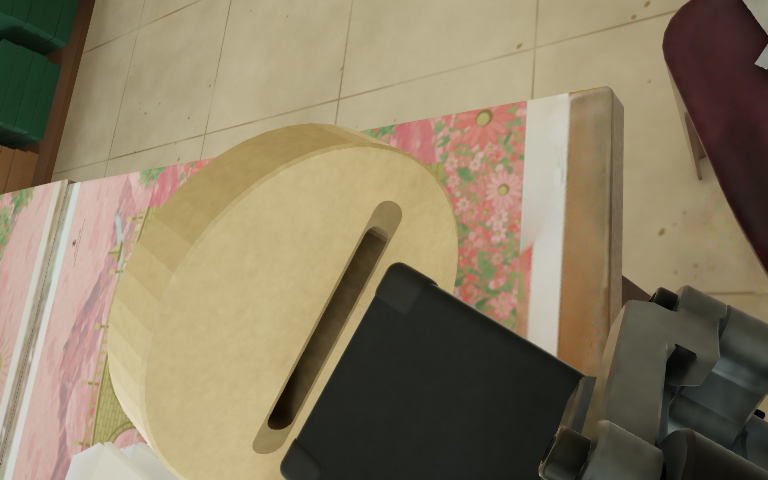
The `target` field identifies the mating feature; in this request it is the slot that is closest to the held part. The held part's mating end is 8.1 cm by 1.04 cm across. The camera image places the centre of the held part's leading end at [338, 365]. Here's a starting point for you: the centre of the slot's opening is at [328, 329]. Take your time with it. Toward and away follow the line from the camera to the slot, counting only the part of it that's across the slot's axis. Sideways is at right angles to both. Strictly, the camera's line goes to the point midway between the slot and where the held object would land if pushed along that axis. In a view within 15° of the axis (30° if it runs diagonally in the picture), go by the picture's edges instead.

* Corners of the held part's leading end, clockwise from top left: [388, 258], [401, 265], [290, 468], [274, 467]
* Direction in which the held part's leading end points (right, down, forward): [-0.67, -0.38, 0.64]
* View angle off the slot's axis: 50°
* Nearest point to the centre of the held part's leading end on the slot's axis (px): [363, 356]
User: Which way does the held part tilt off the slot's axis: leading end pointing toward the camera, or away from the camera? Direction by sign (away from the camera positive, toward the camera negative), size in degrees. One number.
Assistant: 0
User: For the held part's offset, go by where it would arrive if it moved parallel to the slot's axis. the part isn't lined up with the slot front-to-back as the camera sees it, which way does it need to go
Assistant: back, away from the camera
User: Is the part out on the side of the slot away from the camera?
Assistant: No
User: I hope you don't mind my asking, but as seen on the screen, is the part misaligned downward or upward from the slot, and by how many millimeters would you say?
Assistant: Downward, 7.5 mm
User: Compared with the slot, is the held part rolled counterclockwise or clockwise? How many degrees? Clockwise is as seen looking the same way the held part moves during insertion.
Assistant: Clockwise, 1°
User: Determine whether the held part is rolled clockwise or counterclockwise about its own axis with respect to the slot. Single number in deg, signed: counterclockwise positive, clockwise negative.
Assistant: -1
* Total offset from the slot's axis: 11.1 mm
